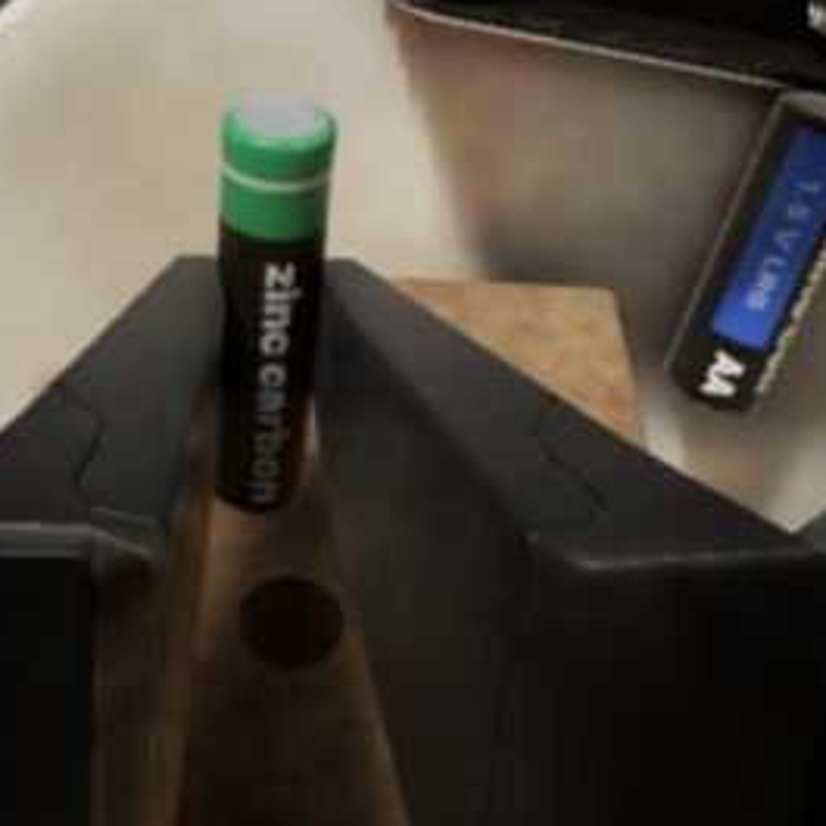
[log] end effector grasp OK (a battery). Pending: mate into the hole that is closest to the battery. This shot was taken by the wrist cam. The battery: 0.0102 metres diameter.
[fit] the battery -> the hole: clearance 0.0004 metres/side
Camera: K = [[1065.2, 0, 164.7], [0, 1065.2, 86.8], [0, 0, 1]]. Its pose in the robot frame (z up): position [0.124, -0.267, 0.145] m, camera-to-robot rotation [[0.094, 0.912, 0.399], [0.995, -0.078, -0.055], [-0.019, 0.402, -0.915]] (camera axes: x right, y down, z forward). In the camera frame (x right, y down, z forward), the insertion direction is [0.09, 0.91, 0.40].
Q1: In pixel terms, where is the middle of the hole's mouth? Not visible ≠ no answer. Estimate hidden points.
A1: (290, 620)
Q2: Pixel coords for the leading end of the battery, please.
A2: (254, 487)
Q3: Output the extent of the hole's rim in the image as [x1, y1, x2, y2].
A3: [236, 576, 344, 669]
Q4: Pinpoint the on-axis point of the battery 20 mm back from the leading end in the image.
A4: (265, 336)
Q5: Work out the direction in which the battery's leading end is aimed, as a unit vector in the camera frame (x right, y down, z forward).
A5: [-0.02, 0.91, 0.42]
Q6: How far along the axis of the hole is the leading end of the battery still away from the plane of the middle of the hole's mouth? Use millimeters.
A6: 11 mm
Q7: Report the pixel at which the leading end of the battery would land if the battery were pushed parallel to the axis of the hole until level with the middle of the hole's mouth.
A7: (260, 560)
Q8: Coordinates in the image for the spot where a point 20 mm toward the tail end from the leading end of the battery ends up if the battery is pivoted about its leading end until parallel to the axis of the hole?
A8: (242, 334)
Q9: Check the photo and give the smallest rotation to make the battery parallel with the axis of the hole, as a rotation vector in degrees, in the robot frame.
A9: [0, -1, 6]
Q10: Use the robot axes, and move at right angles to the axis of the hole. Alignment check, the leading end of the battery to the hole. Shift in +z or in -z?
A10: +z
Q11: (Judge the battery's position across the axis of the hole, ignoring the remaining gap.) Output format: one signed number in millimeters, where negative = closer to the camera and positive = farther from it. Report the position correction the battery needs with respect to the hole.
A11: -8
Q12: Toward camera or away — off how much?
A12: 8 mm away from the camera.
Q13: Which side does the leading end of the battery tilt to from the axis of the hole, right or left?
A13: Left
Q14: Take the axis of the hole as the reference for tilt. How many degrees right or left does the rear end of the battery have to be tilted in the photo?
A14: 6° left.
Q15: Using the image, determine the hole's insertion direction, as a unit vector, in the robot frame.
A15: [1.00, 0.00, 0.00]
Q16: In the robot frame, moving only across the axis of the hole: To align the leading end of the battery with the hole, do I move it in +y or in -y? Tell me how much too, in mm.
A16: 3 mm +y
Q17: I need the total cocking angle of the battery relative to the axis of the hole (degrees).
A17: 6
